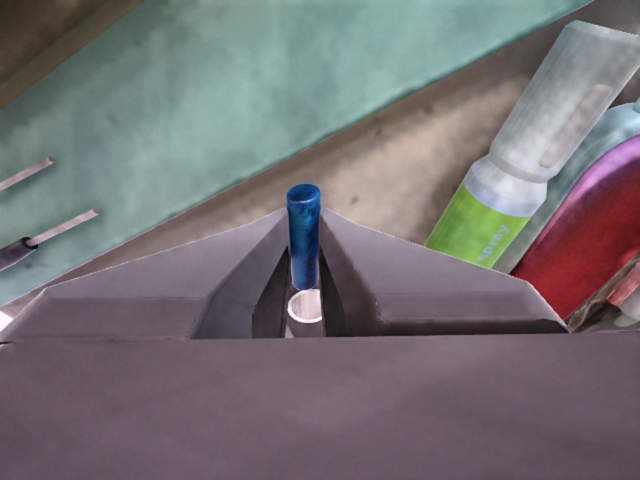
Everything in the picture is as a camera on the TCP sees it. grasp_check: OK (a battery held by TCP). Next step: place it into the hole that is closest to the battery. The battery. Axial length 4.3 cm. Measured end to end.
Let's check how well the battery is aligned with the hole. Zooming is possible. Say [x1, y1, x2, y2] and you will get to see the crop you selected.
[240, 170, 420, 350]
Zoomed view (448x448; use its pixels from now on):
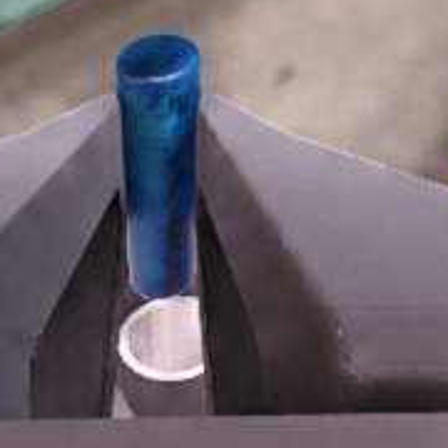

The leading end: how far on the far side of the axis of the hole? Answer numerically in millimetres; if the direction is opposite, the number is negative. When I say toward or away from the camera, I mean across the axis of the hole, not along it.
-0.5

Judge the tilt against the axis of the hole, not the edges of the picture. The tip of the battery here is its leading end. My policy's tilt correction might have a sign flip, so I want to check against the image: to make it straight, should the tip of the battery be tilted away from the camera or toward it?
The tip should be tilted toward the camera.

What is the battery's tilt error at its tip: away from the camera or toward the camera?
The tip is off by 10° away from the camera.

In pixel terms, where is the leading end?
(162, 276)

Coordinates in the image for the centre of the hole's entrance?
(175, 335)

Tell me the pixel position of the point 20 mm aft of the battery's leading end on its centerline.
(159, 188)

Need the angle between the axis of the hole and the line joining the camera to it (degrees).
43

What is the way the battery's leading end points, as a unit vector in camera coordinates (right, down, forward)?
[-0.01, 0.71, 0.70]

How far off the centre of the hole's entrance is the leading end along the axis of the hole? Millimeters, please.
14.1 mm

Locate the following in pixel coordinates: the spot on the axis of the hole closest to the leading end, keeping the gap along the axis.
(173, 274)

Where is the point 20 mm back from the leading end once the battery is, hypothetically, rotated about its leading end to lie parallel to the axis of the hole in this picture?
(159, 173)

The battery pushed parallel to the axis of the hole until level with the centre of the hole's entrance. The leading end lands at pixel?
(164, 338)

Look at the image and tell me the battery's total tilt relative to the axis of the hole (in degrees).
10
